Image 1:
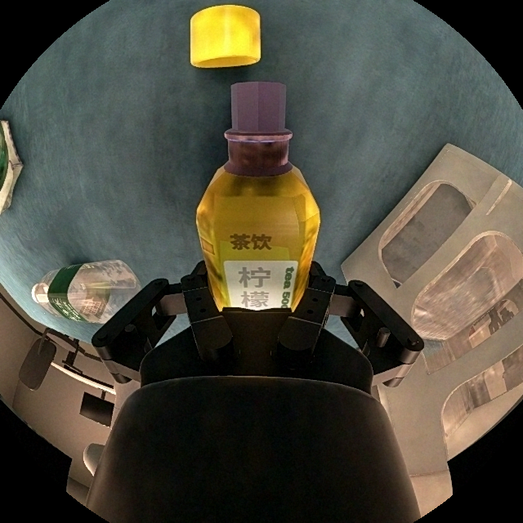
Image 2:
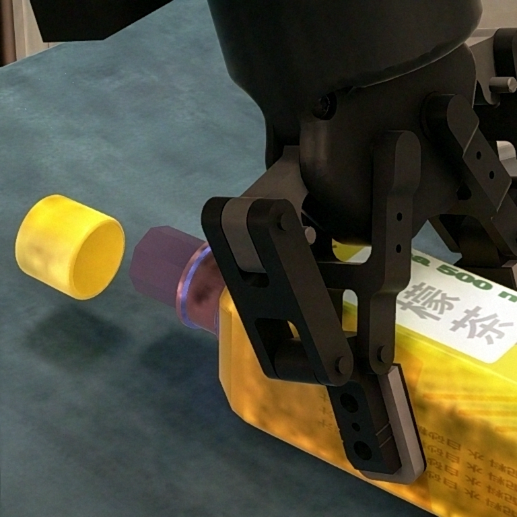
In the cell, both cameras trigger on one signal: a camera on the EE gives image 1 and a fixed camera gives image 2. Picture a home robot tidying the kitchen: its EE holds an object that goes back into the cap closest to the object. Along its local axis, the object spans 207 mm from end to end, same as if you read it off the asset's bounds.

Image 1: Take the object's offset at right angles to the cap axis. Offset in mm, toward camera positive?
-0.6 mm

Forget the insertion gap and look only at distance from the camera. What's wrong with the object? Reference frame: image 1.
Too far from the camera.

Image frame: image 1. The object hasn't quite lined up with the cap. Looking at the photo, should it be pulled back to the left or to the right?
It should be pulled back to the left.

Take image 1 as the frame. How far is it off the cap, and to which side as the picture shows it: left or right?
14.2 mm to the right
